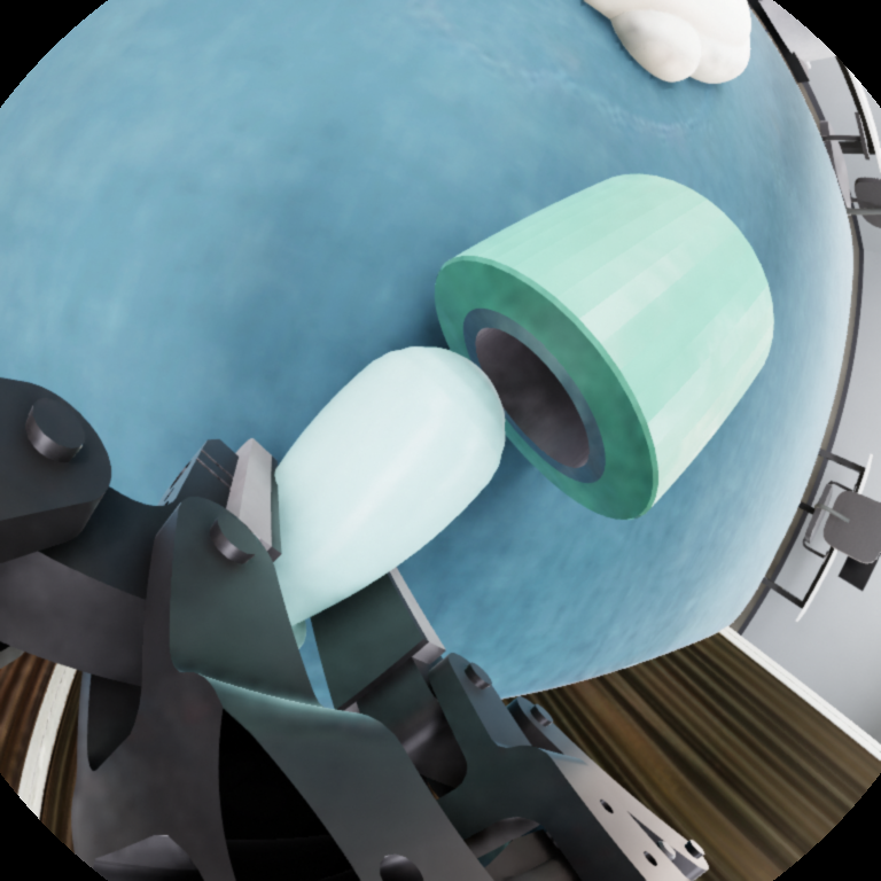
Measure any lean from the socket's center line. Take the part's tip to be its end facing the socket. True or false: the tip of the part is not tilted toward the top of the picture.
False
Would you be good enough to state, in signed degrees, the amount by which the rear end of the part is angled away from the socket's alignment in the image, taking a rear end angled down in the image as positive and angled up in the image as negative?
+7°
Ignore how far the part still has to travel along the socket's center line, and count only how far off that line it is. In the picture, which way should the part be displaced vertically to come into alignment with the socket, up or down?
Down
